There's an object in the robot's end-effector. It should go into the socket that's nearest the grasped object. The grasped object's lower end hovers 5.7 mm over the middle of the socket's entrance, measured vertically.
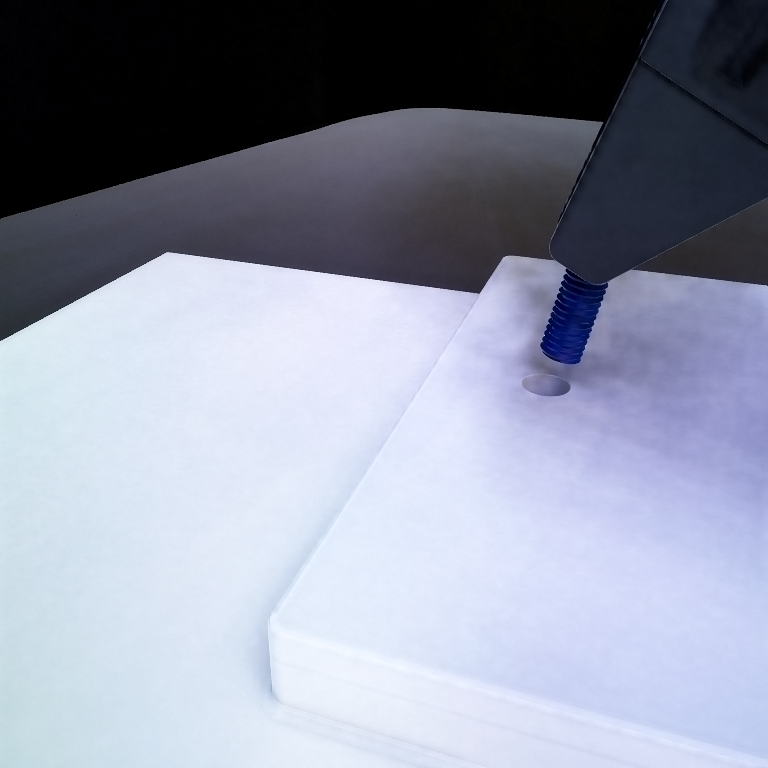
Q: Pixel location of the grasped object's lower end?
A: (559, 353)
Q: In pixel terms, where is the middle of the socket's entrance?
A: (546, 384)
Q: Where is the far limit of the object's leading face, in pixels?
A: (560, 344)
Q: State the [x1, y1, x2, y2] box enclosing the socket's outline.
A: [522, 373, 570, 395]
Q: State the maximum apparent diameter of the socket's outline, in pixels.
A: 48 px
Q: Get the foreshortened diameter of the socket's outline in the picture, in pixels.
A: 21 px
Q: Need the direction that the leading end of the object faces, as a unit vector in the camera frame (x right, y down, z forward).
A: [-0.19, 0.84, 0.50]
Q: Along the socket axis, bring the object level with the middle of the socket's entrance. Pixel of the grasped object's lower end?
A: (556, 380)
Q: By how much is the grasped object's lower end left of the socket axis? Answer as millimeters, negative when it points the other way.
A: -1.8
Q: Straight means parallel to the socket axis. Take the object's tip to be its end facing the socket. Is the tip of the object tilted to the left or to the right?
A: The tip is tilted to the left.
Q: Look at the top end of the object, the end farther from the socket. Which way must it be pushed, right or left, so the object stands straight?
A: Left
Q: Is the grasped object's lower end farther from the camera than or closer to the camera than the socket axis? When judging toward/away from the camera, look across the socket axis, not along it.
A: farther
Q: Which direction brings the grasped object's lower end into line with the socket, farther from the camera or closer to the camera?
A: closer
